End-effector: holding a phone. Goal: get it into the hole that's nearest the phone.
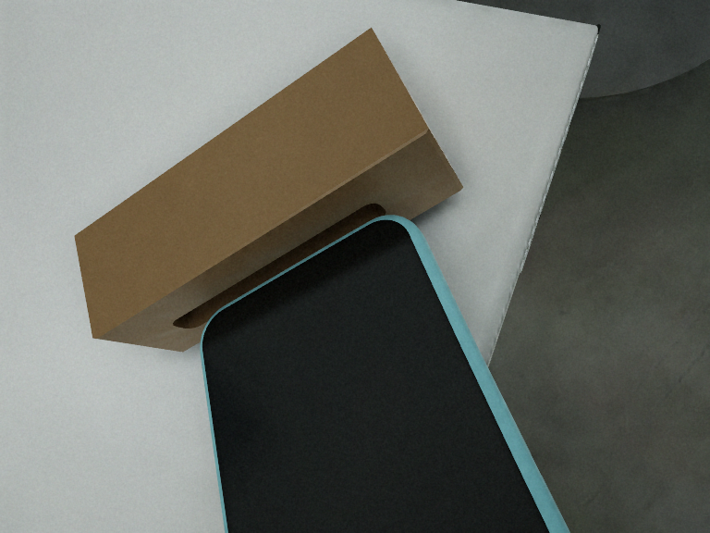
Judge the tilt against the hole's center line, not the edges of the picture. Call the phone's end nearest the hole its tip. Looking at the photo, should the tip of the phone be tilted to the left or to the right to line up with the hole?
To the left.
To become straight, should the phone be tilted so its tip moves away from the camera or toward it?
It should be tilted so its tip moves toward the camera.
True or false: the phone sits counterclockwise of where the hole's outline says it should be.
False.
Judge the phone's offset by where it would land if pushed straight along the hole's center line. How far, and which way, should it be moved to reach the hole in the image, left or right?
6.6 mm left
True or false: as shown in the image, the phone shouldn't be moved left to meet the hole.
False
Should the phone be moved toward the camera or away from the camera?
away from the camera
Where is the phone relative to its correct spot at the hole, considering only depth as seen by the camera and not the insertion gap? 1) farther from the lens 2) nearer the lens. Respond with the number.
2
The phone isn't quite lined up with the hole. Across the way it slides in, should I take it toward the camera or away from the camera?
away
